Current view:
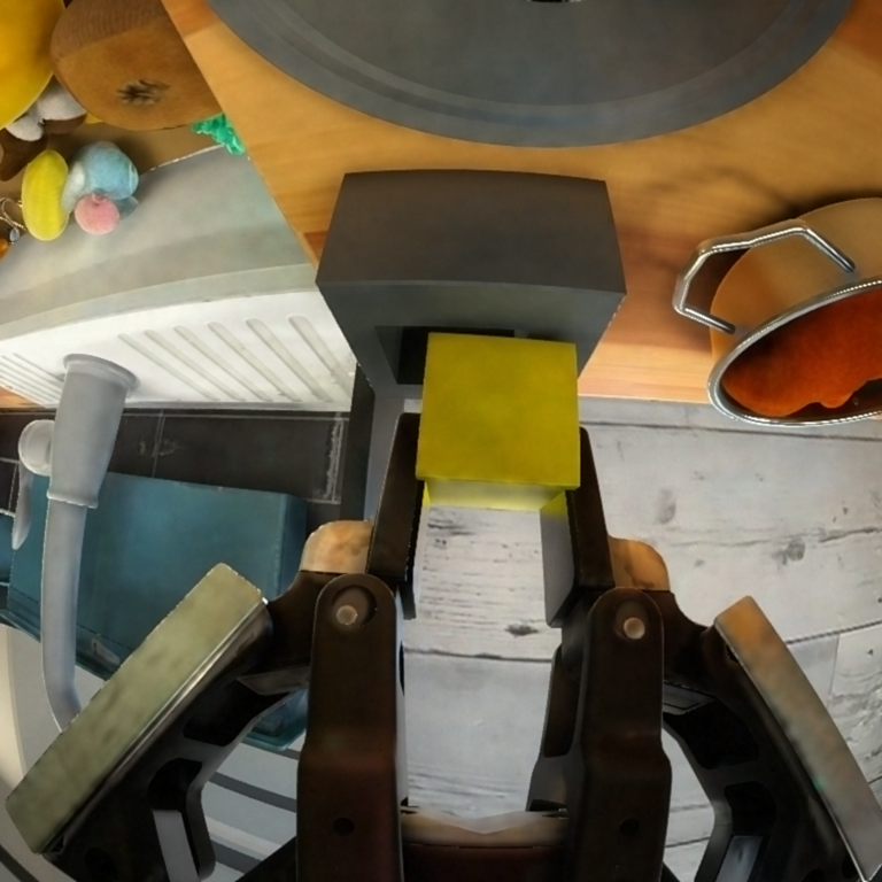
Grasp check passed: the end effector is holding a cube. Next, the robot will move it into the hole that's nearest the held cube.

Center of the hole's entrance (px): [453, 360]
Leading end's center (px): [495, 370]
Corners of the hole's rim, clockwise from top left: [373, 325], [529, 330], [513, 389], [396, 384]
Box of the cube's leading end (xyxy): [428, 331, 575, 400]
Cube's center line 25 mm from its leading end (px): [491, 480]
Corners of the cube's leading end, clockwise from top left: [428, 331], [575, 343], [545, 400], [433, 392]
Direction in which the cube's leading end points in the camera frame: [0.07, -0.95, 0.29]
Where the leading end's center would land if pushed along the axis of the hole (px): [496, 357]
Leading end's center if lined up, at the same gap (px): [452, 373]

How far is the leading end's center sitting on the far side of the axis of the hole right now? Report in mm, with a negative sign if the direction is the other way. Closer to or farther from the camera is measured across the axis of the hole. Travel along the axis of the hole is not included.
-3.1

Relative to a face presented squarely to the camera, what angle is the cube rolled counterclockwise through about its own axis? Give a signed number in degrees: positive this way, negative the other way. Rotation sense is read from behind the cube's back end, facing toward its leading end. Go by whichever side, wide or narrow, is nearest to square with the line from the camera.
-5.2

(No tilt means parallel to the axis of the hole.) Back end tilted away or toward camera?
toward

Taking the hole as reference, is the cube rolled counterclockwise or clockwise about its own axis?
Clockwise
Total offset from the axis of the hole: 10.3 mm
